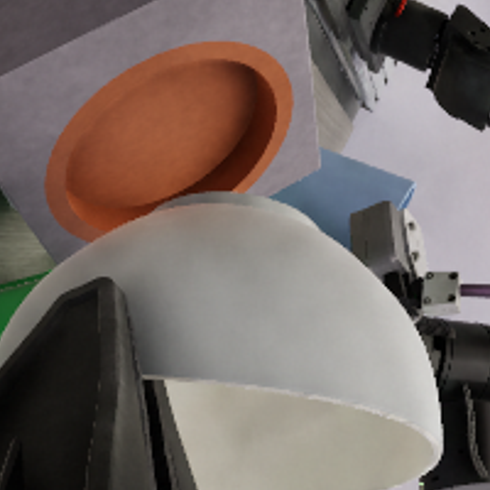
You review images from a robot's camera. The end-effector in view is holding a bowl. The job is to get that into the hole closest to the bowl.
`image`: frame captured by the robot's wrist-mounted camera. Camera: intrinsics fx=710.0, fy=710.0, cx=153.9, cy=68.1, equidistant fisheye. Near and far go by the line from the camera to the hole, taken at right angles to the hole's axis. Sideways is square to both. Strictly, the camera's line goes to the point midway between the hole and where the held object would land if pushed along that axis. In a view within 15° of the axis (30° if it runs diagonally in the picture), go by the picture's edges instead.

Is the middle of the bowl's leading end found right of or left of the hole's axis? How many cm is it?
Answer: 0.0 cm
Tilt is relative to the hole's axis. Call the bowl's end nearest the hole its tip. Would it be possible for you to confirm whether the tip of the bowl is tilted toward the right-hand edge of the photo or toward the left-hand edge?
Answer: It is tilted toward the right-hand edge.
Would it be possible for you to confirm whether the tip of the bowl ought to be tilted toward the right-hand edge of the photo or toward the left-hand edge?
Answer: It ought to be tilted toward the left-hand edge.
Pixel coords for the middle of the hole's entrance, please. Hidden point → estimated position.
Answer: (176, 154)
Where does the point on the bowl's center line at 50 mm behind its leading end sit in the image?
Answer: (211, 399)
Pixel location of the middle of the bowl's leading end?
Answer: (232, 243)
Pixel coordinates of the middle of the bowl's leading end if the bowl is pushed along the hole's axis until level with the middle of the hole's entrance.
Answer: (175, 154)
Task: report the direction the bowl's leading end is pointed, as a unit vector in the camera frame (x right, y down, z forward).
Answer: [0.17, -0.70, 0.70]
